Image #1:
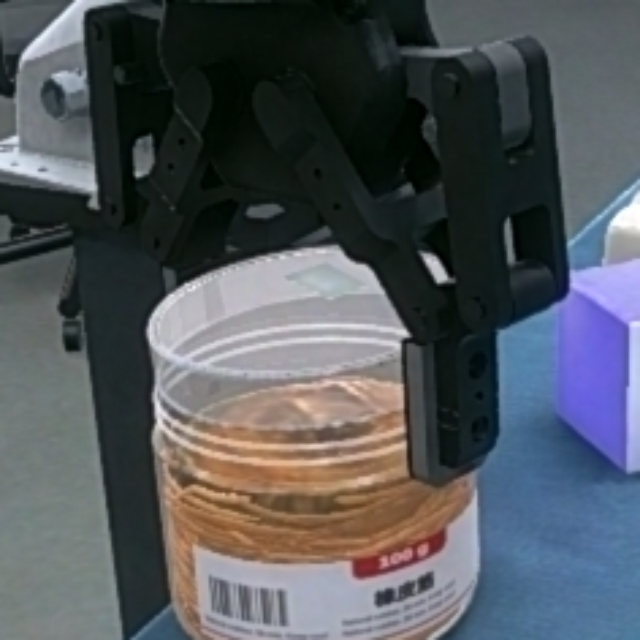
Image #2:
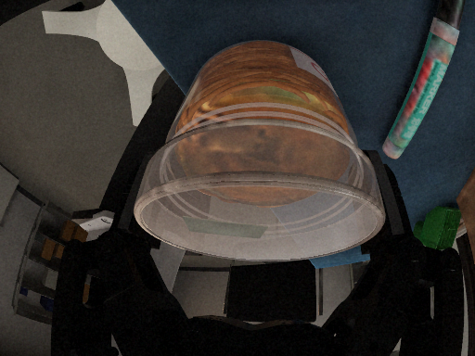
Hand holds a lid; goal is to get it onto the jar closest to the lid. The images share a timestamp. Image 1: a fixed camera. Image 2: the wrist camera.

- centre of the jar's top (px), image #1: (311, 378)
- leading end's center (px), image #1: (319, 356)
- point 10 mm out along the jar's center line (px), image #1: (309, 341)
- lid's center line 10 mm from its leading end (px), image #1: (314, 320)
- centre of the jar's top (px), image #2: (261, 197)
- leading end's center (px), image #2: (259, 204)
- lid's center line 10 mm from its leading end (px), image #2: (258, 230)
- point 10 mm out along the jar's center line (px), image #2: (260, 220)
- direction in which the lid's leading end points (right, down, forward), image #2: [0.08, -0.85, 0.52]
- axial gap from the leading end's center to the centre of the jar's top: 4.9 mm
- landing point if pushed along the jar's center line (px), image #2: (260, 192)
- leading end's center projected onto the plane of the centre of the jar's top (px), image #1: (320, 374)

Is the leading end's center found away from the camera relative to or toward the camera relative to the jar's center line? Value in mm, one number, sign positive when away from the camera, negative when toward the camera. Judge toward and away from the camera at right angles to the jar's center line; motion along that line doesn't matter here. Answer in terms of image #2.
-3.3

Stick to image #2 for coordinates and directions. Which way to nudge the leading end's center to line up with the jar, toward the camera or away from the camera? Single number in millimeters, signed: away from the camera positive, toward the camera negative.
3.3

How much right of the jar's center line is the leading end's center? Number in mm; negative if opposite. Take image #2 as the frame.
-0.5

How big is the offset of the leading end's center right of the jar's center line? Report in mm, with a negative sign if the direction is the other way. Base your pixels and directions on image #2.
-0.5

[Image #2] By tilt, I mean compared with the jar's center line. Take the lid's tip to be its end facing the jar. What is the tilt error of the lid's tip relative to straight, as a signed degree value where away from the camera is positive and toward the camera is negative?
-4°
